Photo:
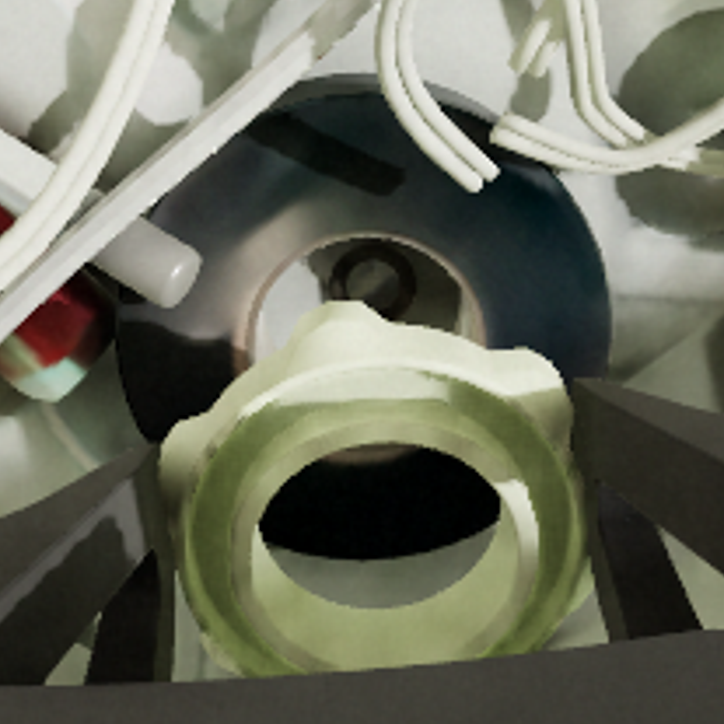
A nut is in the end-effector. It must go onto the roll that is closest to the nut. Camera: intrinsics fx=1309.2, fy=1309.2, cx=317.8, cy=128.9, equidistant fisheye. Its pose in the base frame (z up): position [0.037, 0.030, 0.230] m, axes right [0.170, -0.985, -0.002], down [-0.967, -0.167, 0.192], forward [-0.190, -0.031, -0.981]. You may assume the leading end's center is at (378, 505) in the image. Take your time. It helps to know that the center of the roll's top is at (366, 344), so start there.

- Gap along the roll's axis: 42.8 mm

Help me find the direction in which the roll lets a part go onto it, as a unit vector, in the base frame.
[0.00, 0.00, -1.00]
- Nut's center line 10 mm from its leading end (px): (382, 544)

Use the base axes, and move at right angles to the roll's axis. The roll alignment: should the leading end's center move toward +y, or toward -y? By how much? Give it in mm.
+y, 1.2 mm

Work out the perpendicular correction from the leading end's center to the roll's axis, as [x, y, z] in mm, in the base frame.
[5.2, 1.2, 0.0]
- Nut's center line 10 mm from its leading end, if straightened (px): (382, 544)
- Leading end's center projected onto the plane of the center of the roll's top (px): (367, 376)

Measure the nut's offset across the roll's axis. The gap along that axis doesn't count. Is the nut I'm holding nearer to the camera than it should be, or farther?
It's farther than it should be.

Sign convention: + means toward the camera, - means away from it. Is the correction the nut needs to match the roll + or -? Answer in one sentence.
The correction is +.
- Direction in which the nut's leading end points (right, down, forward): [0.00, -0.20, 0.98]
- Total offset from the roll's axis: 5.3 mm
